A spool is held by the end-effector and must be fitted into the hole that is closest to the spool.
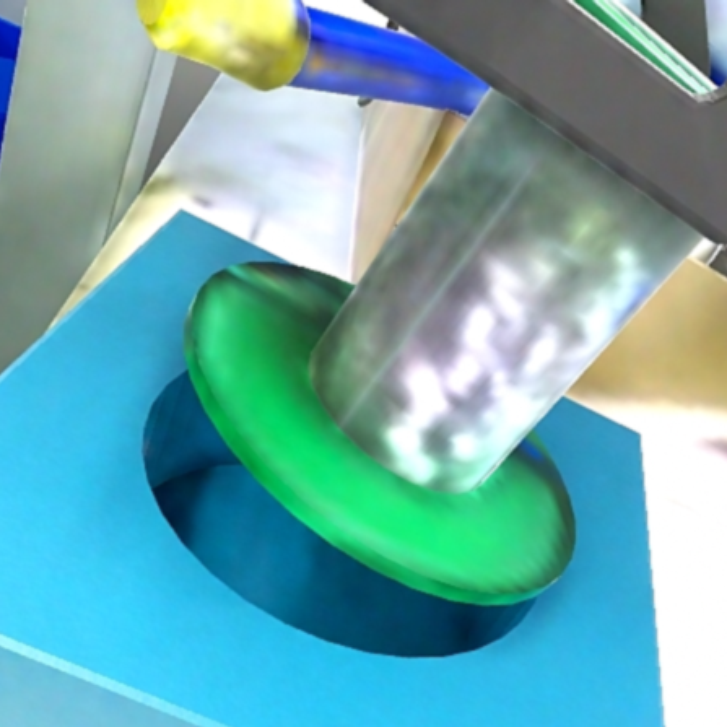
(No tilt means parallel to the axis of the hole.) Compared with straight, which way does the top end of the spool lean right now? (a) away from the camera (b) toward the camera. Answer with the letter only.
a
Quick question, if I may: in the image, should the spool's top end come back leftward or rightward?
It should come back 9° leftward.
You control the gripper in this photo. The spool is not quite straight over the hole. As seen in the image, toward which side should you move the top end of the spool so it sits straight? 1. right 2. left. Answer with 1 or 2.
2
